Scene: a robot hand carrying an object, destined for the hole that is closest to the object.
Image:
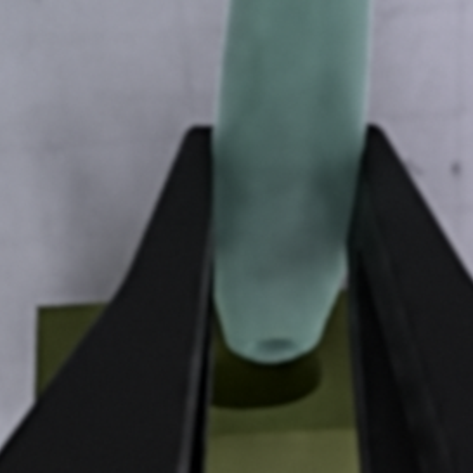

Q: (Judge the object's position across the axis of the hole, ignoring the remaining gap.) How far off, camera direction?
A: 2.2 mm too far from the camera.
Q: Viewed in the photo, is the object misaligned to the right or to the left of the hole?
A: Right
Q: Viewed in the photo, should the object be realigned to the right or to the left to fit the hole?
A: Left
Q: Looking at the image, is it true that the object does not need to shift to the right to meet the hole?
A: Yes
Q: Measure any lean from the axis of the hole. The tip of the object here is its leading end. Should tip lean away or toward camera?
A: toward
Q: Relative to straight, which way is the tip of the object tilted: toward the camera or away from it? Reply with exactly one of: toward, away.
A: away
